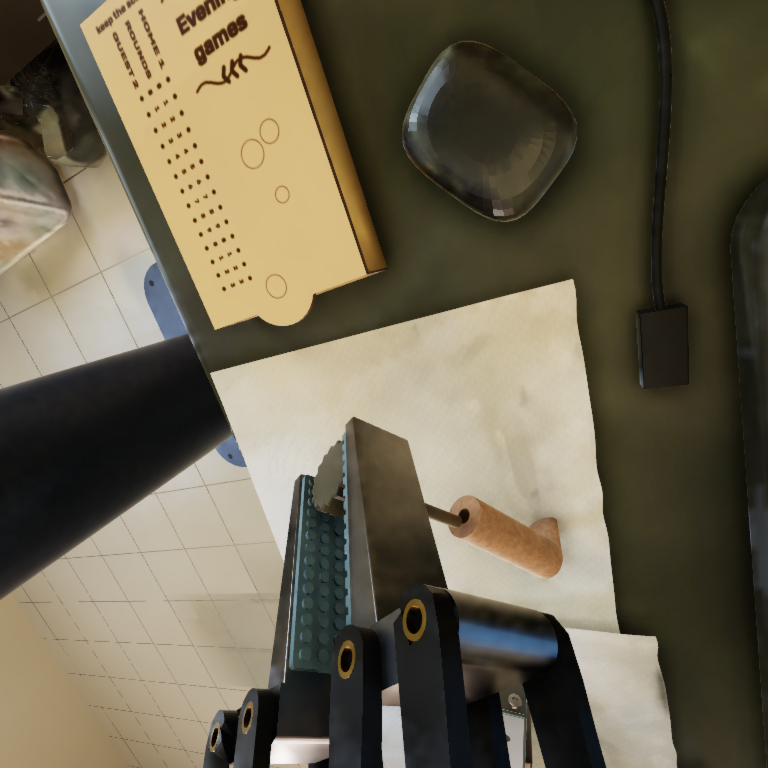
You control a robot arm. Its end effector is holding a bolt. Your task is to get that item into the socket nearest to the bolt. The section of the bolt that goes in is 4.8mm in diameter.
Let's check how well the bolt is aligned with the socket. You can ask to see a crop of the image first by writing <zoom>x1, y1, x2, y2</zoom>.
<zoom>400, 480, 500, 580</zoom>
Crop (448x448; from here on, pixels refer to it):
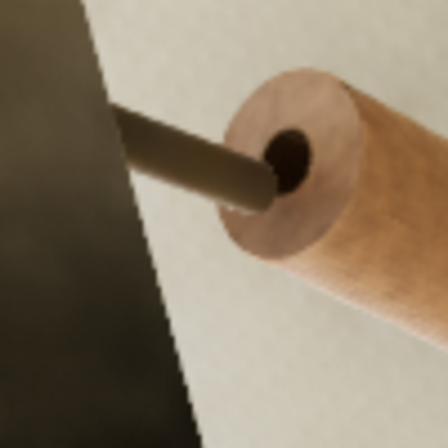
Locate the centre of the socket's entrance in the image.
(285, 161)
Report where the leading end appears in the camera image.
(260, 189)
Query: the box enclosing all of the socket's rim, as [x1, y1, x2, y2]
[260, 129, 310, 193]
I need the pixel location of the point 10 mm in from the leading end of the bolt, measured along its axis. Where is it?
(177, 157)
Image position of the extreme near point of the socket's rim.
(307, 172)
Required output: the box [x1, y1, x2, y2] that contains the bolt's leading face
[241, 162, 280, 217]
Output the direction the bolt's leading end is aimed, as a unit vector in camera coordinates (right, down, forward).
[0.81, 0.42, 0.41]
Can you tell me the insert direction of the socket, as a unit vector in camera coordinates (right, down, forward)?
[0.76, 0.49, 0.43]
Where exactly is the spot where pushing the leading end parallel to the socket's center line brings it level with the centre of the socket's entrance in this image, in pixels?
(277, 198)
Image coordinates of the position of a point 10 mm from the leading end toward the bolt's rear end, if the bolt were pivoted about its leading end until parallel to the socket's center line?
(183, 150)
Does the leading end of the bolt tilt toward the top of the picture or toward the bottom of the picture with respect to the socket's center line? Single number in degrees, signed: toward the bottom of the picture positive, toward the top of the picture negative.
-4
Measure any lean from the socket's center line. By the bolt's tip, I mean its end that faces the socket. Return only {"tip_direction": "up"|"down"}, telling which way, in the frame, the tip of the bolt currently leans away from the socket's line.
{"tip_direction": "up"}
